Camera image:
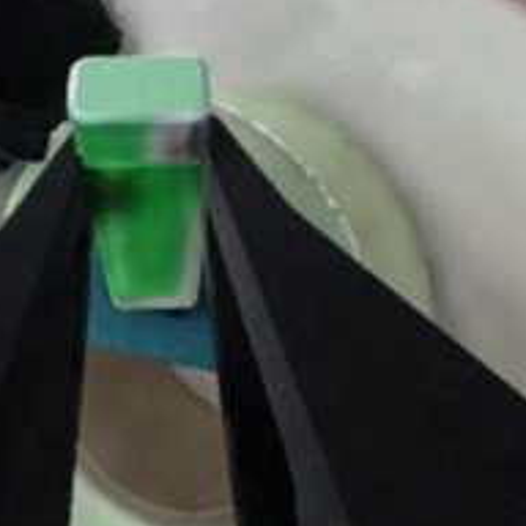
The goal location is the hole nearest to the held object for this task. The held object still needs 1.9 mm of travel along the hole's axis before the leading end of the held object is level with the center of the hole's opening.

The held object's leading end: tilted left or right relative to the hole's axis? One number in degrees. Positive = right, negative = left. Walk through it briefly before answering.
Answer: Leading end at [154, 283]
50 mm back along its center line: [147, 194]
If it were straight, that would be at [153, 282]
The difference has a component of 5.9 px left
At about 5.77 px/mm, that's 5.9 / 5.77 = 1.0 mm
Its back end leans asin(1.0 / 50) = 1° that way, so its leading end points right
Final answer: +1

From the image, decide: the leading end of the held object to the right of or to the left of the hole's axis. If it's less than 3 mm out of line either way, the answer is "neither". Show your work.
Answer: Leading end at [154, 283], hole at [152, 284]
Gap along the axis ≈ 1.9 mm
Pushed straight in, it lands at [154, 283]
Its miss has a component of 2.2 px right
Scale that way ≈ 4.22 px/mm
Offset = 2.2 / 4.22 = 0.5 mm
Final answer: neither

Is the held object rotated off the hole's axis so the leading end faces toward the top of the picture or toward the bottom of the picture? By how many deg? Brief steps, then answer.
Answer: Leading end at [154, 283]
50 mm back along its center line: [147, 194]
If it were straight, that would be at [153, 282]
The difference has a component of 88.8 px toward the top of the picture
At about 6.31 px/mm, that's 88.8 / 6.31 = 14.1 mm
Its back end leans asin(14.1 / 50) = 16° that way, so its leading end points toward the bottom of the picture
Final answer: Down, 16°

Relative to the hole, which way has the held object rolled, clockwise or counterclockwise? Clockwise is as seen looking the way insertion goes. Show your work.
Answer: Across its leading end, its midline runs from [111, 283] to [197, 282]
Matched to the hole, that would run from [113, 275] to [197, 291]
So it's rolled about 11° counterclockwise
Final answer: Counterclockwise
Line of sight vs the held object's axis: 16°
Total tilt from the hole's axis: 16°
